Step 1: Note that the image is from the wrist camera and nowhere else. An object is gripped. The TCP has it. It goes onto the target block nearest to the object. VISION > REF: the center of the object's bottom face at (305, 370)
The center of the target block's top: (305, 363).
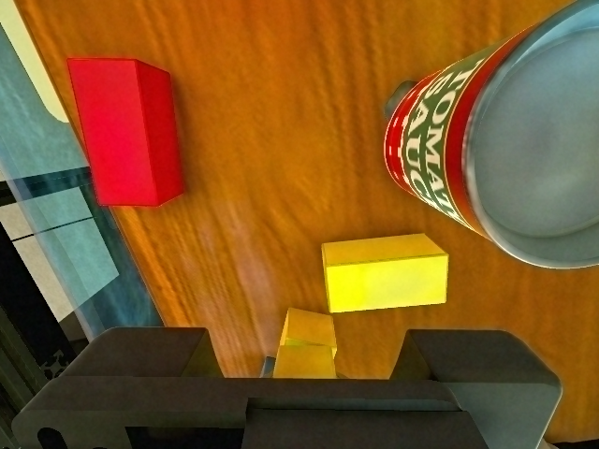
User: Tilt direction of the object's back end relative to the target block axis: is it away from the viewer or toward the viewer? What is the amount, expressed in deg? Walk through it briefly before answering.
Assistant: If it were straight, the object would be seen about 46° from end-on
It's seen about 34° from end-on
Its back end leans 46 - 34 = 12° toward the viewer, so its leading end points away from the viewer
Final answer: toward, 12 degrees
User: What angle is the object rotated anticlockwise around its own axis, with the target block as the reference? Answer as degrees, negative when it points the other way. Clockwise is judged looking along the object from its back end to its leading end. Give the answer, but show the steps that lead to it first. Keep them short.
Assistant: Across its leading end, its midline runs from (279, 370) to (331, 370)
Matched to the target block, that would run from (279, 364) to (331, 376)
So it's rolled about 14° anticlockwise
Final answer: 14
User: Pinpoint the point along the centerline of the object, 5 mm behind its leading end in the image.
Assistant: (305, 376)
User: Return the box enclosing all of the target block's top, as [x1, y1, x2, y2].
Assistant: [275, 338, 338, 387]
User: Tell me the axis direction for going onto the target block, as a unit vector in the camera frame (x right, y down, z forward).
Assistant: [0.02, -0.32, 0.95]
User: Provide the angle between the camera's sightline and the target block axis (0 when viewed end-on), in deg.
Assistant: 45 degrees
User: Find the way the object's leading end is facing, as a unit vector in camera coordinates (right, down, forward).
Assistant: [0.02, -0.11, 0.99]
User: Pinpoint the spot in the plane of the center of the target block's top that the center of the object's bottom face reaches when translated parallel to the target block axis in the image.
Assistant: (305, 363)
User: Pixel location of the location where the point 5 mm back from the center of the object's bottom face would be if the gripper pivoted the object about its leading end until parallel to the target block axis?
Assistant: (305, 378)
